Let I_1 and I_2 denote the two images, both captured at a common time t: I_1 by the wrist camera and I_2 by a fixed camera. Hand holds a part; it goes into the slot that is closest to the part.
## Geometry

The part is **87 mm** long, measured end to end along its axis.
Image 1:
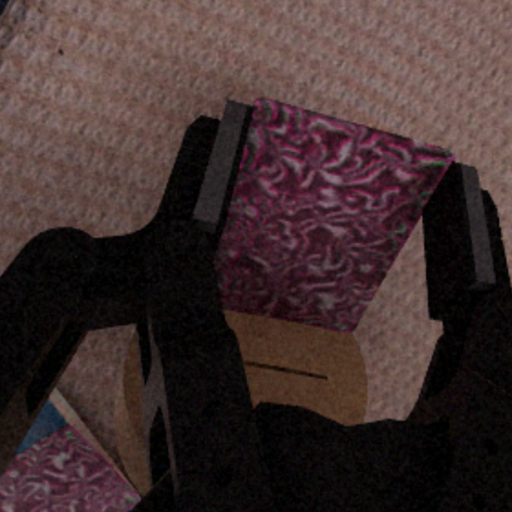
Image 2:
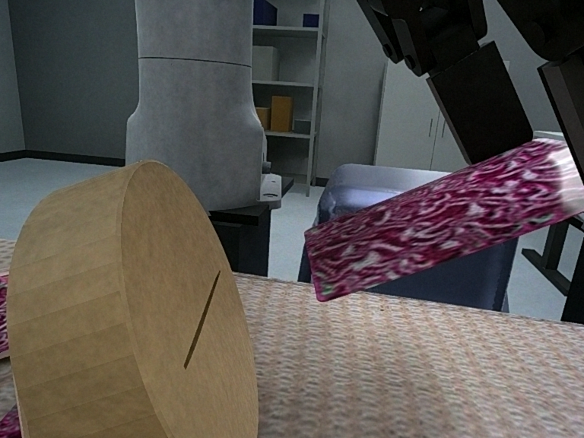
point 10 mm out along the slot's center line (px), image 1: (262,348)
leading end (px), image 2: (309,259)
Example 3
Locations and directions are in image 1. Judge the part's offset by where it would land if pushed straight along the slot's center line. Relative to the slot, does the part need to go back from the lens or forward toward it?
Back from the lens, 4.5 mm.
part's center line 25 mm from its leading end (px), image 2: (390,228)
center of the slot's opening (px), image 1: (255,364)
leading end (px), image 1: (273,318)
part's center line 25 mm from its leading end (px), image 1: (294,273)
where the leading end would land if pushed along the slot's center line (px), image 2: (202,293)
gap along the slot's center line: 33.1 mm
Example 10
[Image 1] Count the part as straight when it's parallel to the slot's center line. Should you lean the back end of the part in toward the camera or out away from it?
away
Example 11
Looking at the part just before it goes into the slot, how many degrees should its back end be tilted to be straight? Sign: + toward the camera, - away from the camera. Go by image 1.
-3°
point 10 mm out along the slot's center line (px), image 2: (238,298)
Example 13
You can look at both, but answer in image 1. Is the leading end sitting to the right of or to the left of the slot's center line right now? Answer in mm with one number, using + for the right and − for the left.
-0.7
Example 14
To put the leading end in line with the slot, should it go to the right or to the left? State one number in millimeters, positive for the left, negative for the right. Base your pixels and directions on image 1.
-0.7
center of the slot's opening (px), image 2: (206,308)
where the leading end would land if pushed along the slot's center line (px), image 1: (249,373)
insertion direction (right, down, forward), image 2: [-0.95, 0.31, 0.06]
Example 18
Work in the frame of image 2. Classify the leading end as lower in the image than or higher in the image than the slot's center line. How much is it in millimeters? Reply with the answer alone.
4.6 mm higher
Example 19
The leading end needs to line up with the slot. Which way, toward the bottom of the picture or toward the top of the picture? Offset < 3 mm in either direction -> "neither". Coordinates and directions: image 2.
down
